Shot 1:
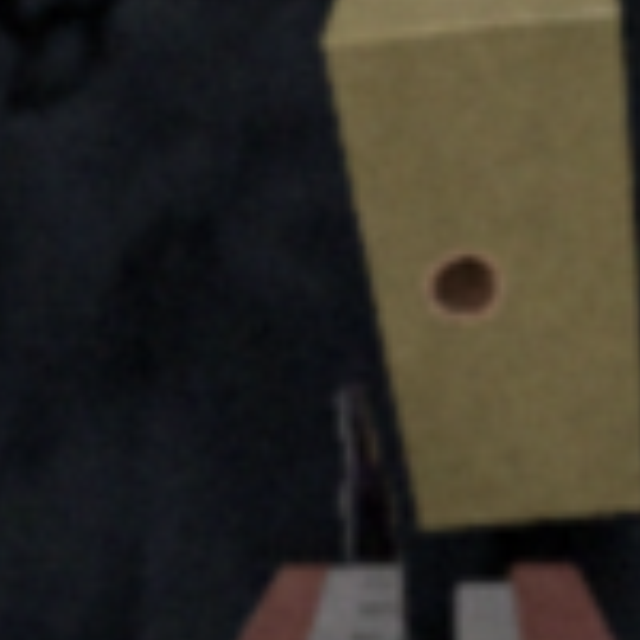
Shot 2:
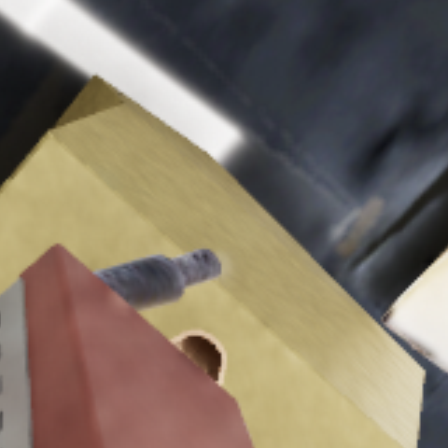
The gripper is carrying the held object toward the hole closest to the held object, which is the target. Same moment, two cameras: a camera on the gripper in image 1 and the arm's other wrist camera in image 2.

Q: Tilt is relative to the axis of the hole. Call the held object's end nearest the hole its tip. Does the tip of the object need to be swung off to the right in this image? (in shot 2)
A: No.
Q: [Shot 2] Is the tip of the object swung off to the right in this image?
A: Yes.
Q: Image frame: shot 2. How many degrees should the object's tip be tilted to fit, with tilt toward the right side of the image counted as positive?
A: -14.8°
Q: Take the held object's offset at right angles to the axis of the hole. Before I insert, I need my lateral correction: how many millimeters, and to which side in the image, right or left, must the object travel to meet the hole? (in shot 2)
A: 2 mm, left
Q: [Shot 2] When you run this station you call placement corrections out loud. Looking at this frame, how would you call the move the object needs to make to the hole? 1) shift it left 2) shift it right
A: 1
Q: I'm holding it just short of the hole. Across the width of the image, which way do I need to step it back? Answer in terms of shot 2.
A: To the left.
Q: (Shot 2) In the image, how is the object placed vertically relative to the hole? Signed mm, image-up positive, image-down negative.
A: +11 mm
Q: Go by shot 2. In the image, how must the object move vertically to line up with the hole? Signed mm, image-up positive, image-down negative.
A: -11 mm
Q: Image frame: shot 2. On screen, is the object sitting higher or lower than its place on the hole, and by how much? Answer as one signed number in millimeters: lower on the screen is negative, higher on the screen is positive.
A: +11 mm
